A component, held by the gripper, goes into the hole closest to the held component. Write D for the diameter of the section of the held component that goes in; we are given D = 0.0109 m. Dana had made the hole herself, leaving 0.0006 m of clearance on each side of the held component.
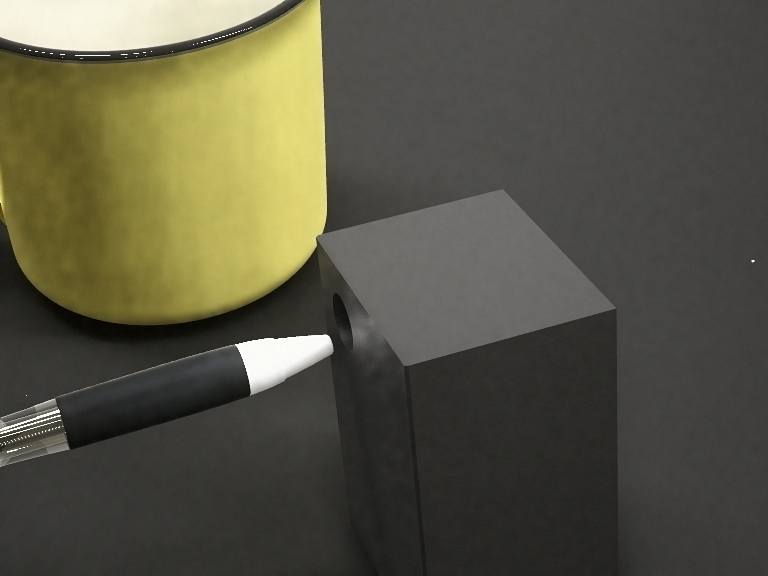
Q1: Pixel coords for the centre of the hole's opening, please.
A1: [342, 322]

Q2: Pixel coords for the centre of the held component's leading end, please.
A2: [330, 343]

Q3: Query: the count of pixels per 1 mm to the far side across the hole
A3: 1.1

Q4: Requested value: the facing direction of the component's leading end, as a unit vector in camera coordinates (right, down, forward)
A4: [0.93, -0.27, 0.25]

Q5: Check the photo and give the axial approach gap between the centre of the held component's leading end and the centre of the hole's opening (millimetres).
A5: 2.9 mm

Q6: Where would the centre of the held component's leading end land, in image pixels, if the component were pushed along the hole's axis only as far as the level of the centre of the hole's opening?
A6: [344, 340]

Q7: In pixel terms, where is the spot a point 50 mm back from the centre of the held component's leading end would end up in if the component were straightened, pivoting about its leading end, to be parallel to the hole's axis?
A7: [80, 410]

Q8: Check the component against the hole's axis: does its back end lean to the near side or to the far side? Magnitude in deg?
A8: 0°

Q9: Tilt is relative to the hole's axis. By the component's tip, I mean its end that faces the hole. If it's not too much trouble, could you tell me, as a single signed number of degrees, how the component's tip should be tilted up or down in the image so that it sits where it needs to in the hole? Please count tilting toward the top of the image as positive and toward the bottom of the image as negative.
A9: -2°
